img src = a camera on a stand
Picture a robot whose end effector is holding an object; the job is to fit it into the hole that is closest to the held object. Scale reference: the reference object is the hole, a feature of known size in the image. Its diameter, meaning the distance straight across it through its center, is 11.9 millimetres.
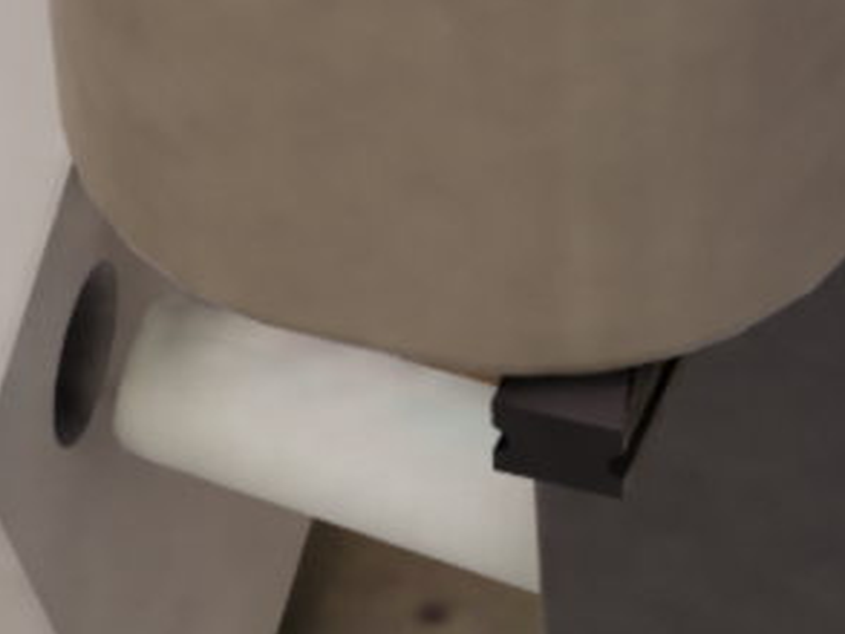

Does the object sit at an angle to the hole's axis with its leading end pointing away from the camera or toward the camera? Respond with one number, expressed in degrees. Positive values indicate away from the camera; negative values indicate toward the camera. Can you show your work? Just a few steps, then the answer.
If it were straight, the object would be seen about 76° from end-on
It's seen about 80° from end-on
Its rear end leans 80 - 76 = 4° away from the camera, so its leading end points toward the camera
So: -4

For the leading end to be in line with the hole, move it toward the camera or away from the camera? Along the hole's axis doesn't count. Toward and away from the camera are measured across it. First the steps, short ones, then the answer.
Leading end at (132, 367), hole at (85, 353)
Gap along the axis ≈ 2.7 mm
Pushed straight in, it lands at (91, 358)
Its miss has a component of 6.4 px away from the camera
Scale that way ≈ 4.15 px/mm
Offset = 6.4 / 4.15 = 1.5 mm
So: toward
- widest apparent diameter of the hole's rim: 195 px
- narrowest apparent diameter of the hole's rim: 49 px
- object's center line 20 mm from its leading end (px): (442, 463)
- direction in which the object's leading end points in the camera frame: [-0.94, -0.29, 0.19]
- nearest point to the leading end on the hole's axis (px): (127, 363)
